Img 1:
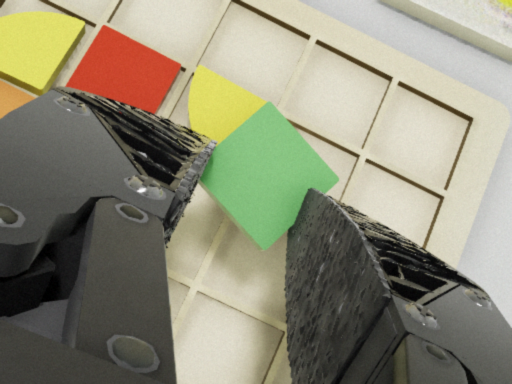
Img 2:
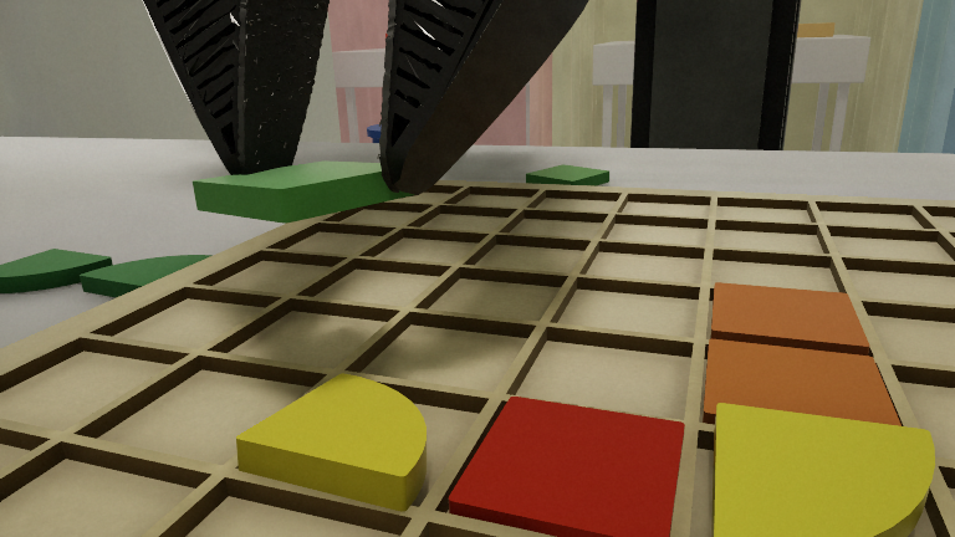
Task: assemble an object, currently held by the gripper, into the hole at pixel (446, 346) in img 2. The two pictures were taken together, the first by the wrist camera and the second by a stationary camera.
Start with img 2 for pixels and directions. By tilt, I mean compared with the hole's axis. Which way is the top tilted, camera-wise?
Away from the camera.
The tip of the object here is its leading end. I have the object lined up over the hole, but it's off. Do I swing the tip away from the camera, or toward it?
Away from the camera.
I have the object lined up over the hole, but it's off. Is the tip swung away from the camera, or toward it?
Toward the camera.
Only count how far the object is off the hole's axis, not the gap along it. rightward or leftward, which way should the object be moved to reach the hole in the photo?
rightward
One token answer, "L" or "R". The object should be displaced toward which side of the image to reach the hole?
R
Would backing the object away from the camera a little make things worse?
No
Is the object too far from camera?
No
